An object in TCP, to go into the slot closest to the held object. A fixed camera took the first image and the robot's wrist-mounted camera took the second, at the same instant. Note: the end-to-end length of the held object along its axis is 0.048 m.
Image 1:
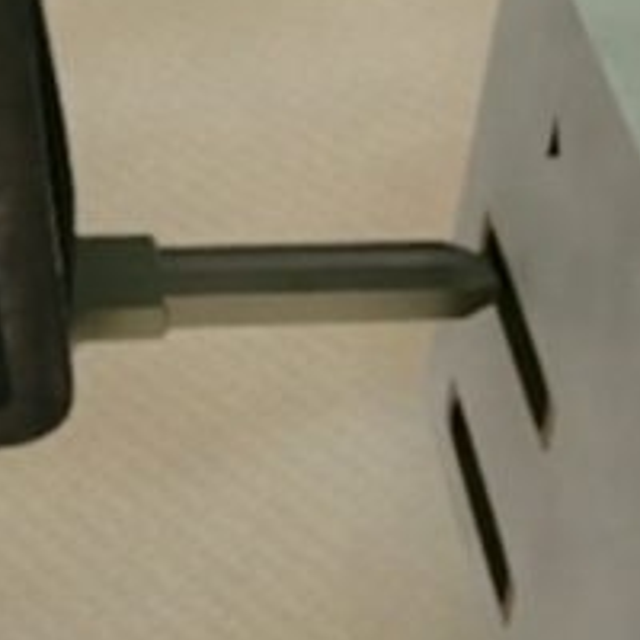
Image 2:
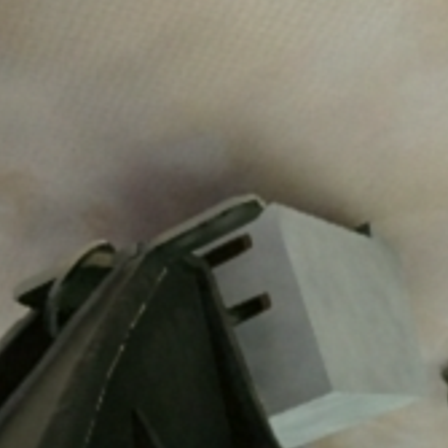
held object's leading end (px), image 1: (493, 277)
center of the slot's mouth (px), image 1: (514, 326)
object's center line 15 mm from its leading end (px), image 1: (220, 284)
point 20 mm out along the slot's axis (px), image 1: (148, 303)
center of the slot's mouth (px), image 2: (221, 321)
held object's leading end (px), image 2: (232, 323)
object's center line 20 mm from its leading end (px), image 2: (163, 301)
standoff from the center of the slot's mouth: 1.0 mm
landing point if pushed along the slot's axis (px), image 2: (235, 324)
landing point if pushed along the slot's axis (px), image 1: (511, 278)
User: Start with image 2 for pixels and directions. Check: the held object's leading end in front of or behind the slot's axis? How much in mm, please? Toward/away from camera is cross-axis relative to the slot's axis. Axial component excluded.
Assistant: 3.0 mm in front
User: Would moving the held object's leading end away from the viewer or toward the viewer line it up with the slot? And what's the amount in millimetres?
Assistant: 3.0 mm away
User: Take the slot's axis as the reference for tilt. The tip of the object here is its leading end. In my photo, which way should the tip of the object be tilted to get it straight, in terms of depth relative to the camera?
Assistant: Away from the camera
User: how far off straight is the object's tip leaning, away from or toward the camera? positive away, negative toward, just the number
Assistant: -2.7°
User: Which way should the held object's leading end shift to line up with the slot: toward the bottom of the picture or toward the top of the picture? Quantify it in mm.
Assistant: 0.1 mm up
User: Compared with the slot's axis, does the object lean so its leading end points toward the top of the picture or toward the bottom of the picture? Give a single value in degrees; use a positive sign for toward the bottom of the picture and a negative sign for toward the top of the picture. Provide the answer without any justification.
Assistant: 5.7
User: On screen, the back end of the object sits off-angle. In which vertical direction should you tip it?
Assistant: Down
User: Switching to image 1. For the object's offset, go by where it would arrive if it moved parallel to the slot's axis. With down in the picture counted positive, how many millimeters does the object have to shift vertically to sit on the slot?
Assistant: 2.6 mm
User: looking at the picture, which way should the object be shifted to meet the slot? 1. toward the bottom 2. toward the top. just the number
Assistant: 1
